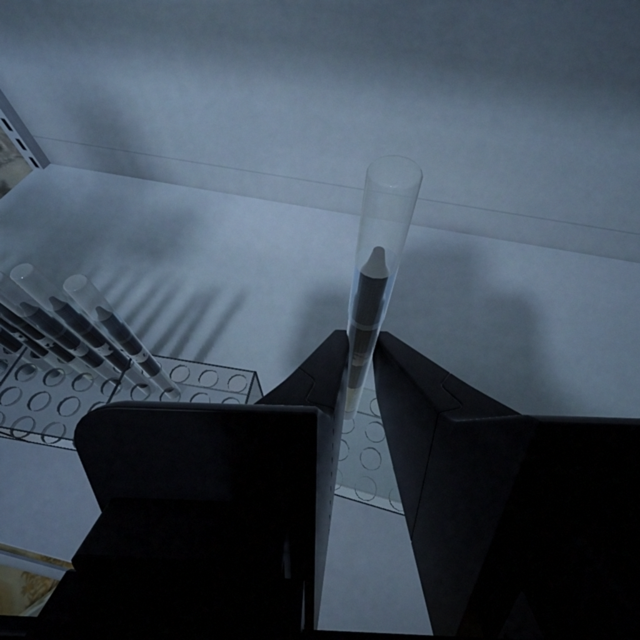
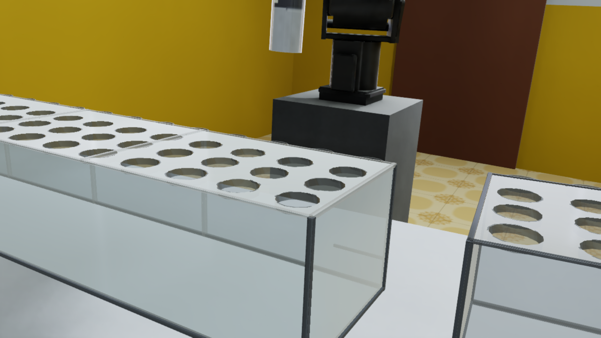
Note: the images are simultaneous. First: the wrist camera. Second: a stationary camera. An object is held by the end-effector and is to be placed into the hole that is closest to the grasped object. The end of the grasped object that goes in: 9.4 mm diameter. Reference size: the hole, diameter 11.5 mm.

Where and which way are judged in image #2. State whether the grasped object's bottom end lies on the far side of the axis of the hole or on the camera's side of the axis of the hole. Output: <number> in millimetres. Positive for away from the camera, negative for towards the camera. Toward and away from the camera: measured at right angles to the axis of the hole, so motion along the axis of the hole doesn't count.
3.9

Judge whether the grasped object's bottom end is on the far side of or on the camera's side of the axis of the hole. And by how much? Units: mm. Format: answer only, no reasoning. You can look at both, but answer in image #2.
far side, 3.9 mm

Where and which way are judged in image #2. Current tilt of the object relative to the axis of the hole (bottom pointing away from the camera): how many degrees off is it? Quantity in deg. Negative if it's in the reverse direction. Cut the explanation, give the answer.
1

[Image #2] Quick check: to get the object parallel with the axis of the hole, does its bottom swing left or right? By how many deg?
right, 1°

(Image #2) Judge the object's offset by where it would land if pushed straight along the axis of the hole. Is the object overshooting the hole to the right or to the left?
right

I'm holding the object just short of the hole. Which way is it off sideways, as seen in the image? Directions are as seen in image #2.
Right.
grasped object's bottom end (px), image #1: [346, 411]
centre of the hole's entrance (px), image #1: [344, 423]
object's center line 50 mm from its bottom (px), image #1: [355, 369]
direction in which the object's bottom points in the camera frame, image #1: [0.00, 0.55, 0.84]
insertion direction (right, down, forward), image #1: [-0.02, 0.54, 0.84]
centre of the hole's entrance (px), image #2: [269, 173]
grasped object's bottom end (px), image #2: [285, 51]
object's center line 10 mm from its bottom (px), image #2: [287, 15]
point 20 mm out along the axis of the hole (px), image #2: [272, 107]
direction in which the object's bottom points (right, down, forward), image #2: [-0.08, 0.95, 0.30]
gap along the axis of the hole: 35.9 mm
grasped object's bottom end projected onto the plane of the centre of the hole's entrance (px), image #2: [279, 169]
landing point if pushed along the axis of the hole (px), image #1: [341, 431]
